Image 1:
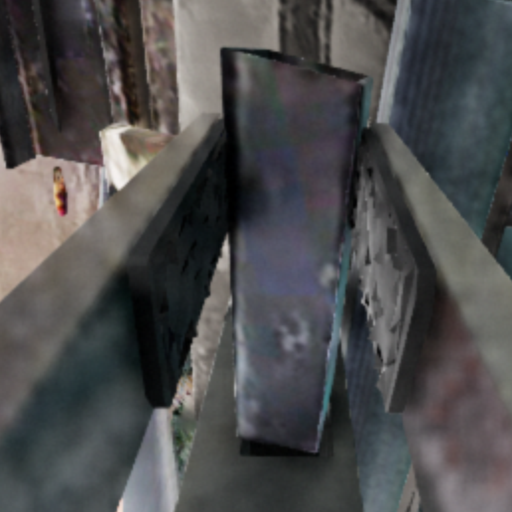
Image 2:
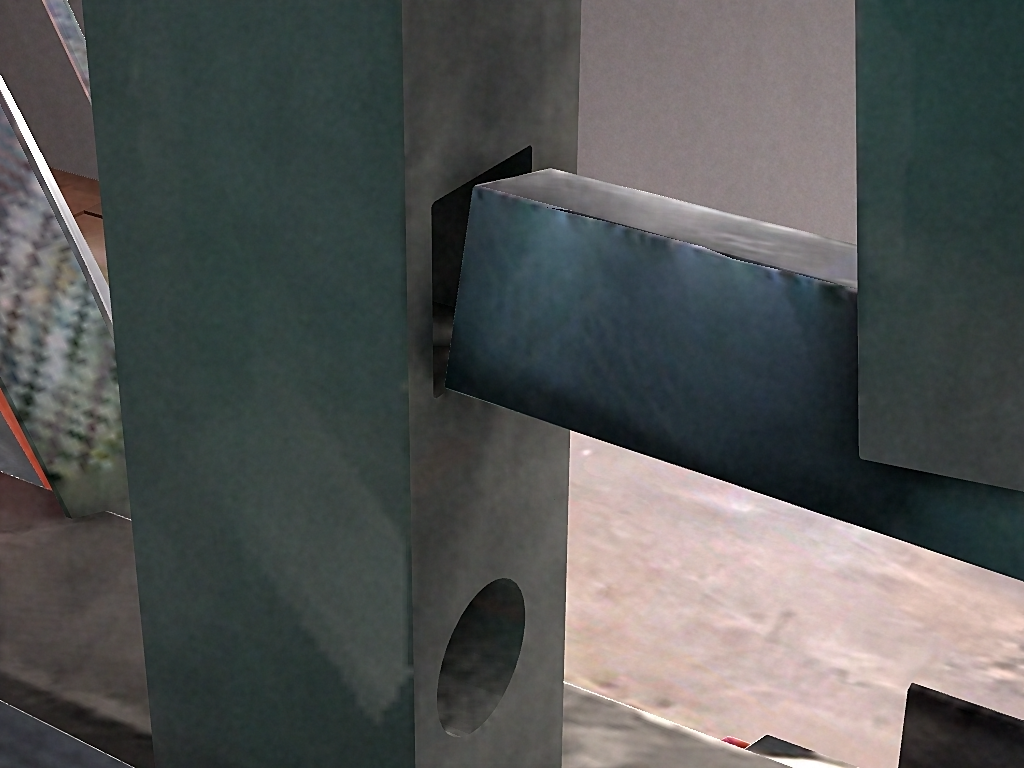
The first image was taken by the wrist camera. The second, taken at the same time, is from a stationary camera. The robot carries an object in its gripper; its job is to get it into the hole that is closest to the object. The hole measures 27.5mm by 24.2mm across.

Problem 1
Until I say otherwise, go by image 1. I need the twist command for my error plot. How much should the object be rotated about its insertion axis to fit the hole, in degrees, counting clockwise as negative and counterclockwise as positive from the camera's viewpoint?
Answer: 13°
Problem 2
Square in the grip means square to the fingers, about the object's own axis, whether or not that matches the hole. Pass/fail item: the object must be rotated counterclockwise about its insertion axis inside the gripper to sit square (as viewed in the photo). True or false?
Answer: True
